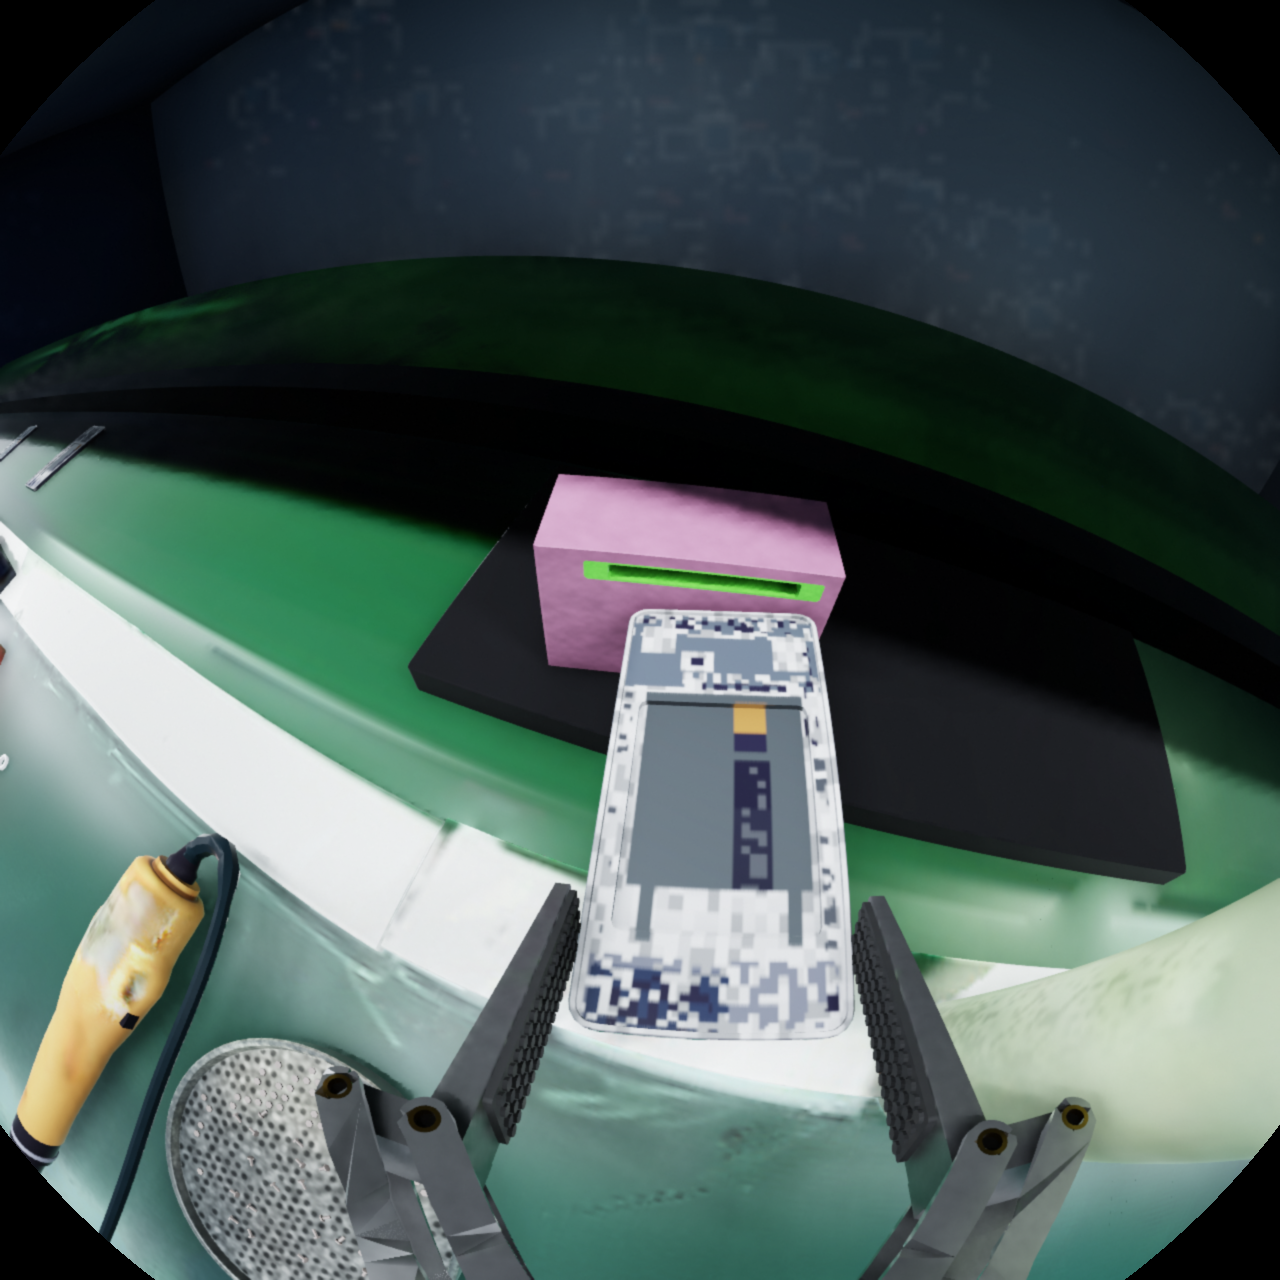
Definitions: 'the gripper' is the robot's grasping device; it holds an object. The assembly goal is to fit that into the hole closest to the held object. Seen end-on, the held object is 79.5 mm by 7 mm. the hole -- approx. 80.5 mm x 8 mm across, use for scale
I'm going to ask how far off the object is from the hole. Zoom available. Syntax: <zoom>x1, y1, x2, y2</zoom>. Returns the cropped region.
<zoom>370, 450, 1030, 1110</zoom>
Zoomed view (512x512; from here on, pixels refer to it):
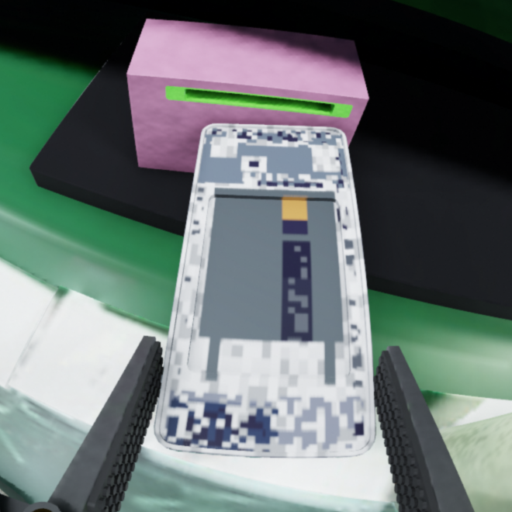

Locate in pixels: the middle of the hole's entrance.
(259, 101)

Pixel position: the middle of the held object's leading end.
(273, 128)

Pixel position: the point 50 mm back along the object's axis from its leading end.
(274, 200)

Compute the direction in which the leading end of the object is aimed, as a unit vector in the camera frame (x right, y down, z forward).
[0.10, -0.71, 0.69]

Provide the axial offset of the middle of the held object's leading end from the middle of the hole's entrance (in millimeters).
2.4 mm

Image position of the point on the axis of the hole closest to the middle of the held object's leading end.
(259, 104)

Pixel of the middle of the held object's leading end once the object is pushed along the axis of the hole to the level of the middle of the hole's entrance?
(273, 125)

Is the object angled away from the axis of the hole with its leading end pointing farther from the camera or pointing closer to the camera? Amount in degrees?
Farther, 4°

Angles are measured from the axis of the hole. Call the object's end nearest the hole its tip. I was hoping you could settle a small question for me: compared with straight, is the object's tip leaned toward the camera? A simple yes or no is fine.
No

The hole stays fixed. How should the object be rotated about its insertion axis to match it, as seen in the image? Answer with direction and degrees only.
clockwise 6 degrees

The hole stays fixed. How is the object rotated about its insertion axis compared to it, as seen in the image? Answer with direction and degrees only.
counterclockwise 6 degrees

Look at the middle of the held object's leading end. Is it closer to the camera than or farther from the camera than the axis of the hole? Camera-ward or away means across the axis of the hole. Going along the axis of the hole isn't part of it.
Farther
